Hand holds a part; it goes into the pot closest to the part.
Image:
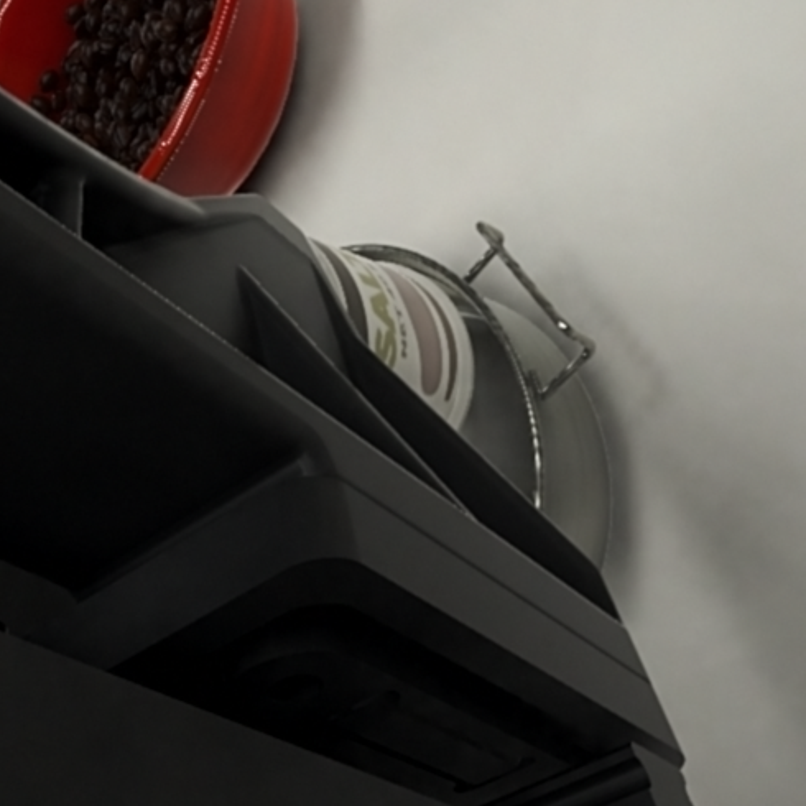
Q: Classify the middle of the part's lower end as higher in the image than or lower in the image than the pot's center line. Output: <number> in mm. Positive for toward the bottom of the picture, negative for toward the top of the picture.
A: -20.6
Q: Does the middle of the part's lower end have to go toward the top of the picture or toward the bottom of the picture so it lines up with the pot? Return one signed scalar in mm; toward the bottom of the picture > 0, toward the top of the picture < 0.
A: 20.6
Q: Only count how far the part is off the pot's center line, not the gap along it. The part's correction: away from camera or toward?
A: Away from the camera.
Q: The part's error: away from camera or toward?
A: Toward the camera.
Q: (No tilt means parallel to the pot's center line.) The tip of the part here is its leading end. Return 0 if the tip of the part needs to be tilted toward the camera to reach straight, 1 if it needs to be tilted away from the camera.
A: 0
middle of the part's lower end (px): (368, 372)
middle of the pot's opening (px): (333, 468)
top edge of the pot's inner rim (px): (368, 249)
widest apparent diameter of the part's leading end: 225 px
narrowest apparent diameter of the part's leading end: 199 px
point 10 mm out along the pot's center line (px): (300, 464)
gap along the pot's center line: 7.5 mm
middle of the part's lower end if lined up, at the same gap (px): (309, 465)
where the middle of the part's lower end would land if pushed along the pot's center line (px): (392, 377)
